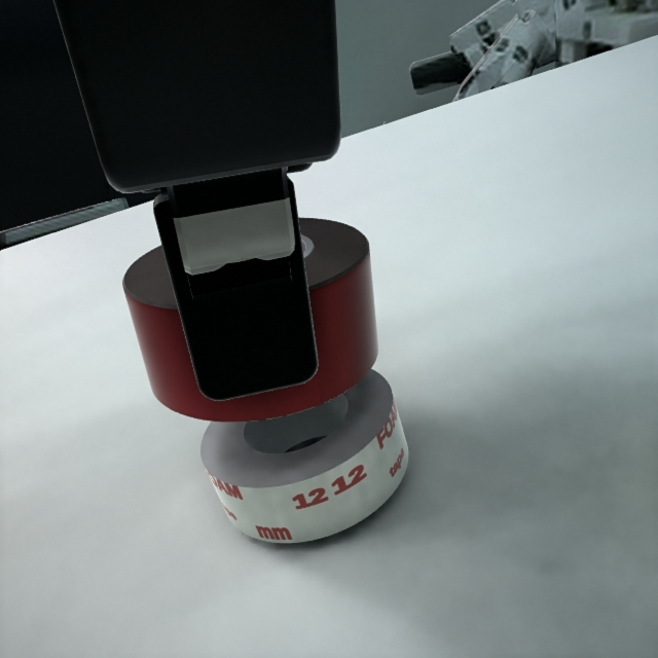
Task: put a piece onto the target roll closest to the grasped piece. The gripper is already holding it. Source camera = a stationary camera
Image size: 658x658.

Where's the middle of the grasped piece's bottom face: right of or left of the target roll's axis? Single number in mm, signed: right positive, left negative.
-1.5

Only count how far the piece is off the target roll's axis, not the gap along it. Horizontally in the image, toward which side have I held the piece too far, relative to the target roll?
The left.

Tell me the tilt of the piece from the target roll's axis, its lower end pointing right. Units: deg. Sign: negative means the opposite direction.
-9.3

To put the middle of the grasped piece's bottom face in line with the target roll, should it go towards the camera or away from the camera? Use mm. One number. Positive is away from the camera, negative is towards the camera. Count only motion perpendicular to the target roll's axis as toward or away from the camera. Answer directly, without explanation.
-8.8

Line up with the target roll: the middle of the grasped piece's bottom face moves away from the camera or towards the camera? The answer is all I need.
towards

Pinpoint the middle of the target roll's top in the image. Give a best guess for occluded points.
(295, 417)

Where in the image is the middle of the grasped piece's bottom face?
(265, 356)

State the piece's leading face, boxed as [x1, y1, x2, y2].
[151, 307, 378, 423]

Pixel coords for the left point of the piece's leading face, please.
(149, 382)

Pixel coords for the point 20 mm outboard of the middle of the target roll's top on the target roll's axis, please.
(267, 343)

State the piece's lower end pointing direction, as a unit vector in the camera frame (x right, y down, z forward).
[0.11, 0.89, 0.44]

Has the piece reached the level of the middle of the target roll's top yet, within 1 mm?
no

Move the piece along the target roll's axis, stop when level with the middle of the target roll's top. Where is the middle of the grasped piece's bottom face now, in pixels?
(282, 401)

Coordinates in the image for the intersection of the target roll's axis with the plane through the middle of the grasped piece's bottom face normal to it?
(278, 370)

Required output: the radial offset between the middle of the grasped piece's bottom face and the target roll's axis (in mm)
8.9 mm
